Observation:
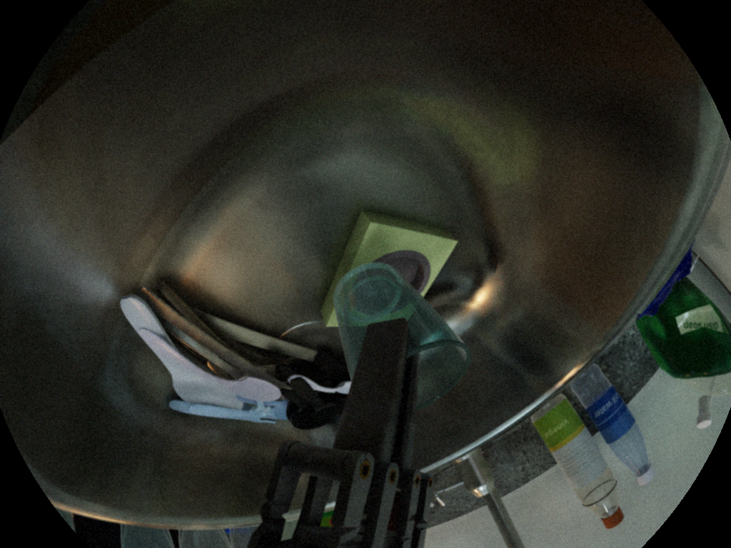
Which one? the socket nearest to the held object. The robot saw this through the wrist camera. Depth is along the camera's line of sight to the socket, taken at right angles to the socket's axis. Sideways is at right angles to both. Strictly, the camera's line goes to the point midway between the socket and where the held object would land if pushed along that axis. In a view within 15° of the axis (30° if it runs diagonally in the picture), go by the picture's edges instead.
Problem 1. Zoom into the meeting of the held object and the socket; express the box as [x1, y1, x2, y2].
[230, 200, 450, 420]
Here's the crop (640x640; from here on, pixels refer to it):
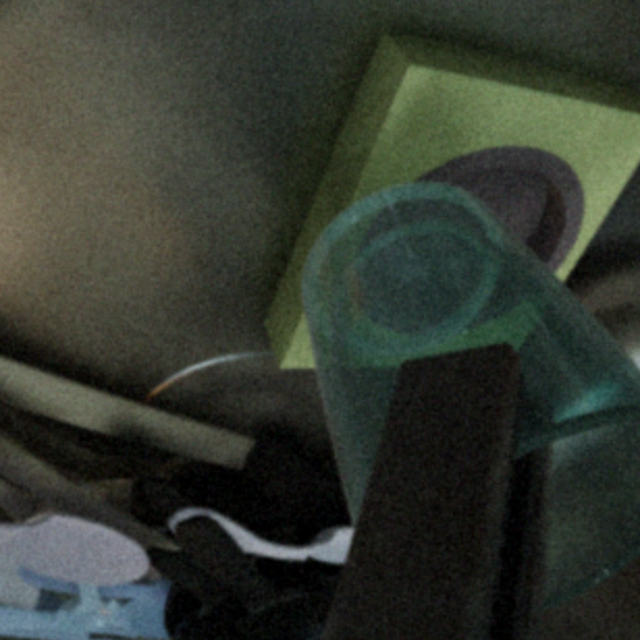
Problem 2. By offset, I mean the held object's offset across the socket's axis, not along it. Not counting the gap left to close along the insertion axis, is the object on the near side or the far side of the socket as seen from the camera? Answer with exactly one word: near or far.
near
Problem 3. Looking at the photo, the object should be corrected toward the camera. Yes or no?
No
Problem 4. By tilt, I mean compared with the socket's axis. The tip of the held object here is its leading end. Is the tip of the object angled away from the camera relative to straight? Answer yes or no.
yes
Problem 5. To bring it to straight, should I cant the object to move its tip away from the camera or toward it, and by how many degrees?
Tip toward the camera, 8°
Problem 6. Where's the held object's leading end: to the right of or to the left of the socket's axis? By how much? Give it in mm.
20.3 mm left
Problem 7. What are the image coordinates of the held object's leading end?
(403, 269)
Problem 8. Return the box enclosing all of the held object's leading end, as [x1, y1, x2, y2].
[301, 179, 499, 346]
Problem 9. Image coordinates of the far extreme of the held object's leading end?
(441, 329)
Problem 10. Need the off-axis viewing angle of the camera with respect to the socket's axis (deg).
51
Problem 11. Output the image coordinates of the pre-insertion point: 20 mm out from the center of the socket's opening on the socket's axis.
(503, 297)
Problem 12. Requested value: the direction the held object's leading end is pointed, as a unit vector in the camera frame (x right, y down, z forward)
[-0.30, -0.54, 0.79]
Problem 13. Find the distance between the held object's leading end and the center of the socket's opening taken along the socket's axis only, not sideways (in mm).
5.9
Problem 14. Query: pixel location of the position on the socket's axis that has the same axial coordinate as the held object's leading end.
(482, 263)
